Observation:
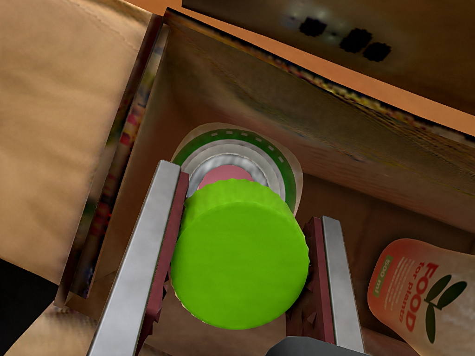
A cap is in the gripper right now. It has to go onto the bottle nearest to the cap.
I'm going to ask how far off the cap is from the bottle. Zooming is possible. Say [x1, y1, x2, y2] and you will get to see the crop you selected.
[130, 96, 390, 356]
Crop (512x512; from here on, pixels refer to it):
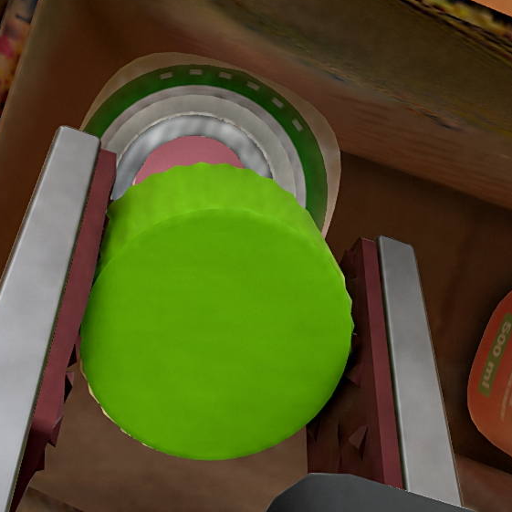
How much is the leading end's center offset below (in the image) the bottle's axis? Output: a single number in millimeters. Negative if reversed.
10.9
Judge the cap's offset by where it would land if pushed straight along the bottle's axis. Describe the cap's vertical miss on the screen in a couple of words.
Too far down
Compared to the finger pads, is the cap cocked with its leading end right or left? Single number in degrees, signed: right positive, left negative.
1
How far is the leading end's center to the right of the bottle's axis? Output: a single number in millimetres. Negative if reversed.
1.9
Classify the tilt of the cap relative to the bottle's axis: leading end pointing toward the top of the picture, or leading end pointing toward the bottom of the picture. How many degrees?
up, 16 degrees
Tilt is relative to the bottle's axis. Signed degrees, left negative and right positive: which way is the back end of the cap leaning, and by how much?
+5°
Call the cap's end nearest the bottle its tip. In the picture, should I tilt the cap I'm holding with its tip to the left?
No
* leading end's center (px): [205, 284]
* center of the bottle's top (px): [193, 195]
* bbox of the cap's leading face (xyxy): [78, 162, 328, 398]
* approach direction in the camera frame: [0.00, 0.03, 1.00]
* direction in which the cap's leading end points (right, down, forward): [-0.09, -0.25, 0.96]
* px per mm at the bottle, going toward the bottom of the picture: 6.5
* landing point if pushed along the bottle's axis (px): [205, 266]
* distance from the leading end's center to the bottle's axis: 11.1 mm
